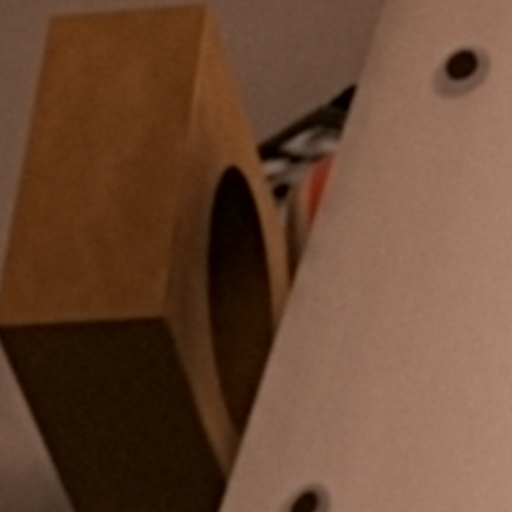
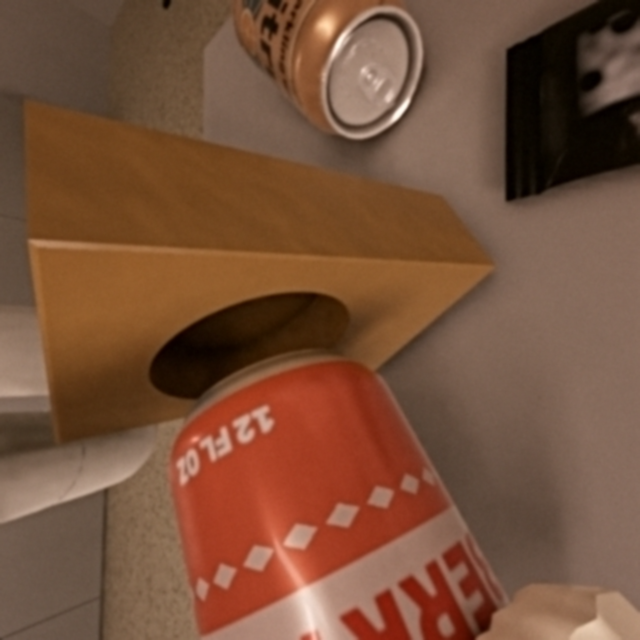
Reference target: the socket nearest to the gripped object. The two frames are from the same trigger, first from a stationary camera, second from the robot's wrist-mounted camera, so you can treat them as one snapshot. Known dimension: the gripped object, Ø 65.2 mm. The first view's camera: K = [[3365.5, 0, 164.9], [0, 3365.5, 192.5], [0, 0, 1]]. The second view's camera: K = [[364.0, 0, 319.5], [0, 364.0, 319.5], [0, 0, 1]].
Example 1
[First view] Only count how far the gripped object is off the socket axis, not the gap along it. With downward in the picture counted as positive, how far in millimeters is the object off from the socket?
-1.2 mm
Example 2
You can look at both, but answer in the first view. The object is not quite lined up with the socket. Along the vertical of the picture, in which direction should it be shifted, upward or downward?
Downward
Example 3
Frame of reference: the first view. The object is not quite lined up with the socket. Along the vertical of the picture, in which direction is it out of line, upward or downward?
Upward
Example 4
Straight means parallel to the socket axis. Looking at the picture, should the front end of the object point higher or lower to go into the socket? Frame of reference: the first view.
higher
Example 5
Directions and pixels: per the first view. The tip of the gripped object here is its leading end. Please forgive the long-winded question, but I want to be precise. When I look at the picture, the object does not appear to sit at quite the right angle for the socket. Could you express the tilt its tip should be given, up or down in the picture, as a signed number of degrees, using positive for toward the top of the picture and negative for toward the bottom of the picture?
+4°
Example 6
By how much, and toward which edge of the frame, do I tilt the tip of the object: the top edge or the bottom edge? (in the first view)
4° toward the top edge
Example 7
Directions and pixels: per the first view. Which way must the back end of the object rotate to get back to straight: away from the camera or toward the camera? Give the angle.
Toward the camera, 2°
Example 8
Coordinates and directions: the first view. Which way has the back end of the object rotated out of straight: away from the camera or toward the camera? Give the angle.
Away from the camera, 2°
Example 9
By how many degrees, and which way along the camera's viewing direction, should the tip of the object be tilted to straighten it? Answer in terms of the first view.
2° away from the camera
